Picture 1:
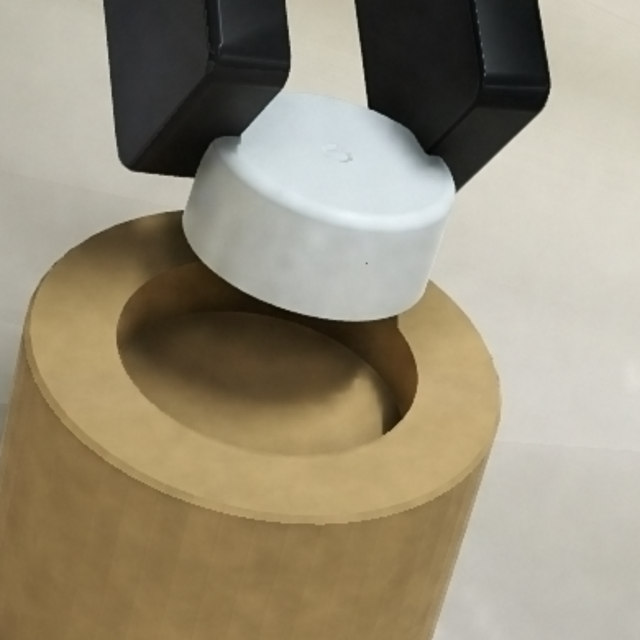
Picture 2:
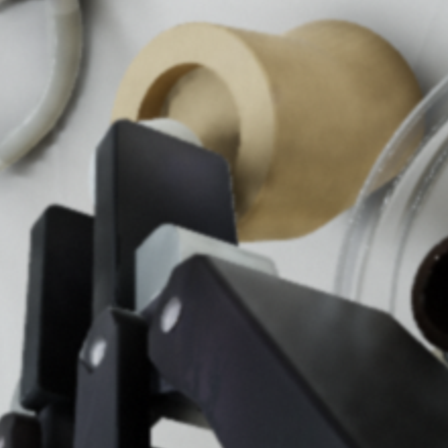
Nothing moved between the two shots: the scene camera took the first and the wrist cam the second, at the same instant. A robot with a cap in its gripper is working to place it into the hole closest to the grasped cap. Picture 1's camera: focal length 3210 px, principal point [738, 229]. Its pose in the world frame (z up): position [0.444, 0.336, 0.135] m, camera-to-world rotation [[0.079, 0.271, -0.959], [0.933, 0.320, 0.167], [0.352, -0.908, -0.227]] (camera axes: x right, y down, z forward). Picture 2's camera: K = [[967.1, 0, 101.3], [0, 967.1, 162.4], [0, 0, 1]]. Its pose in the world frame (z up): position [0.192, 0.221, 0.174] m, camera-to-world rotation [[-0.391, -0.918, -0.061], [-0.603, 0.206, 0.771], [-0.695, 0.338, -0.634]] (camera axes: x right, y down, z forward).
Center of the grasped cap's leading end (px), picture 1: [305, 250]
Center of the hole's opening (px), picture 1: [268, 353]
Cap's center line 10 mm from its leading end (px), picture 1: [337, 153]
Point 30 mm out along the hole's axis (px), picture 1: [340, 69]
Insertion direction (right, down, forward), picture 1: [-0.27, 0.78, 0.56]
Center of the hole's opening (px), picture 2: [185, 133]
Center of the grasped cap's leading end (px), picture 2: [168, 179]
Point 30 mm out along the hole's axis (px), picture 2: [61, 126]
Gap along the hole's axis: 5.4 mm
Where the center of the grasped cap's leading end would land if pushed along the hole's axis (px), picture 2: [188, 179]
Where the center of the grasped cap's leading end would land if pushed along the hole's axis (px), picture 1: [292, 298]
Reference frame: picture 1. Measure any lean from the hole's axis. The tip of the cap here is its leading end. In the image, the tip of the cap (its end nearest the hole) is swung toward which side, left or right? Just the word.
left
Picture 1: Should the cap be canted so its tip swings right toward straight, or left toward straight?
Right
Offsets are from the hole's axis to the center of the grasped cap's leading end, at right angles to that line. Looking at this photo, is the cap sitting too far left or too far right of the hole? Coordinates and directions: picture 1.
It's sitting too far right.
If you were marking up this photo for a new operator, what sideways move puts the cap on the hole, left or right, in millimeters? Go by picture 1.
Left, 0.8 mm
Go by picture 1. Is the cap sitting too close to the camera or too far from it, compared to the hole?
Too far
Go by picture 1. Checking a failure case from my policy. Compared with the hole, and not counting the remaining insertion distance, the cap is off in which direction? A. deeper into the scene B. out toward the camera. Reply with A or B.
A
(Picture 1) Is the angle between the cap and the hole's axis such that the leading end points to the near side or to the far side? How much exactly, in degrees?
Near side, 7°
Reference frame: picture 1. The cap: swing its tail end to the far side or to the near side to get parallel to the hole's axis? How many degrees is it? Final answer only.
Near side, 7°
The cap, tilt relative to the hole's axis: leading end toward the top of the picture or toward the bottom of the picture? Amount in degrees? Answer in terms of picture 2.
Up, 8°
